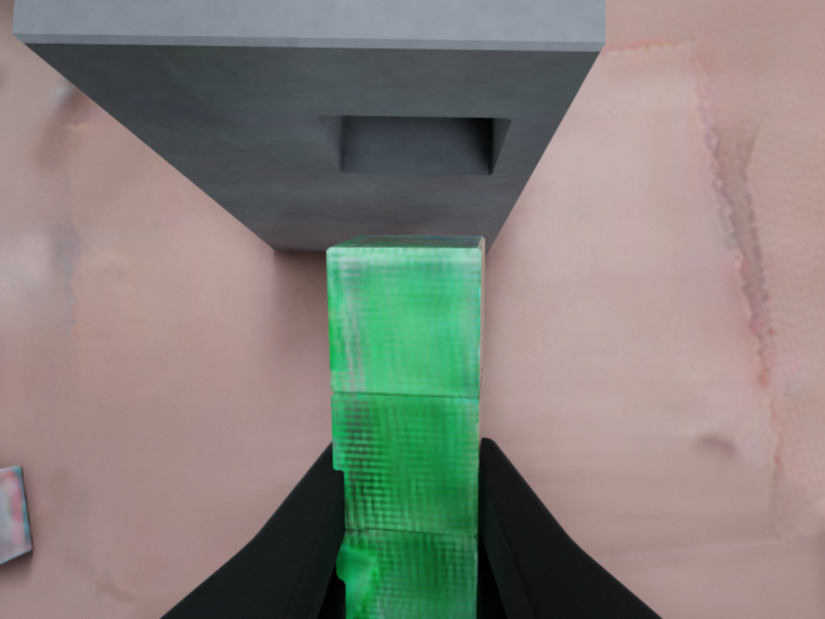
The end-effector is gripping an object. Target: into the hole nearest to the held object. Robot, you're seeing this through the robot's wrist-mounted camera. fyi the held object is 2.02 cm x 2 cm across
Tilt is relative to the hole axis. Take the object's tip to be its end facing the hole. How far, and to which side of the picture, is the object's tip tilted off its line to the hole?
2° to the left

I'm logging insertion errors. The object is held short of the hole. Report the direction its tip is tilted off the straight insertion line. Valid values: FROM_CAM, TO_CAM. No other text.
TO_CAM

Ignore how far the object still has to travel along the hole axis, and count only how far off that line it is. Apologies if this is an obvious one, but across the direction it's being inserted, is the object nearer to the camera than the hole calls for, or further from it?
further
